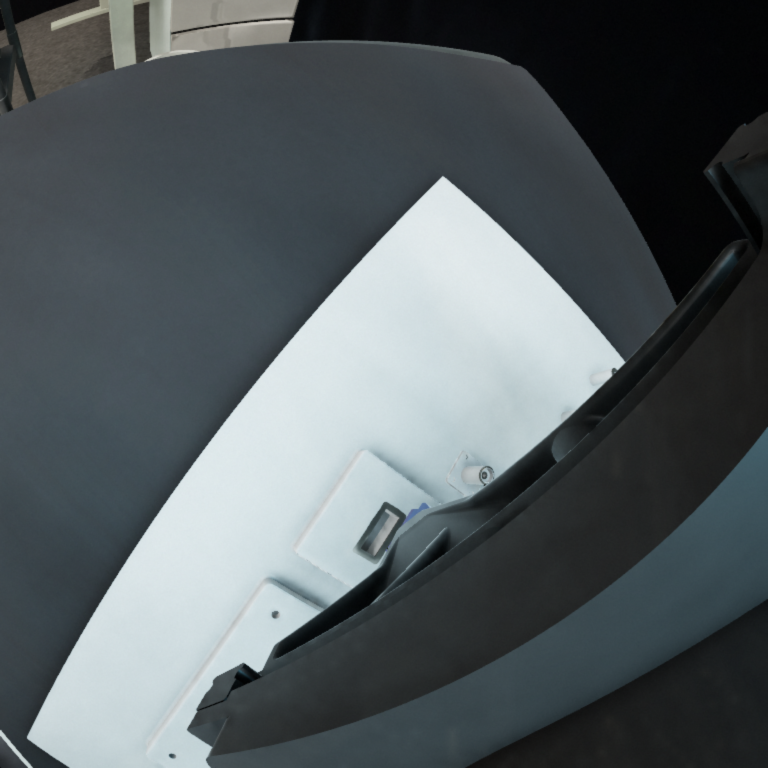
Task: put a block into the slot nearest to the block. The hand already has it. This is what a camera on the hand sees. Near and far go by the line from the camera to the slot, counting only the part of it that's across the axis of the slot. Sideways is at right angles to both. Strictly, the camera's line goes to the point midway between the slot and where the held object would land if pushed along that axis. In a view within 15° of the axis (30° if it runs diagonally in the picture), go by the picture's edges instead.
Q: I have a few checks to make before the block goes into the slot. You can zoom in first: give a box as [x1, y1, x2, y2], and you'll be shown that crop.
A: [340, 480, 440, 580]
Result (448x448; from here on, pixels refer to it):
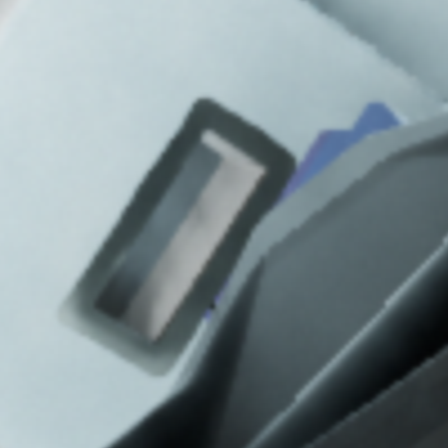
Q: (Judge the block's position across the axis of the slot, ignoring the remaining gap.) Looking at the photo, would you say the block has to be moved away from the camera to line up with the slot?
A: No
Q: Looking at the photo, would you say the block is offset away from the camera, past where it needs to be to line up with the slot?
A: Yes
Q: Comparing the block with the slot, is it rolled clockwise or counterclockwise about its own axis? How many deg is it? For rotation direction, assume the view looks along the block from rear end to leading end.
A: clockwise, 1.6°
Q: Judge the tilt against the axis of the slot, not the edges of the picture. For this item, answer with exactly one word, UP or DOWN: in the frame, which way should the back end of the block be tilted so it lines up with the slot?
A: DOWN
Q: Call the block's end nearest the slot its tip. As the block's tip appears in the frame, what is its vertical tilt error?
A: Tip tilted down
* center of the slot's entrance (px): [182, 237]
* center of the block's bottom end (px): [293, 245]
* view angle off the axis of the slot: 22.9°
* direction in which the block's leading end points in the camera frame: [-0.36, 0.30, 0.88]
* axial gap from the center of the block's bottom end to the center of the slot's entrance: 17 mm
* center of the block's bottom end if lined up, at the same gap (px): [257, 270]
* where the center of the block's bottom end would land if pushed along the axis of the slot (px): [214, 215]
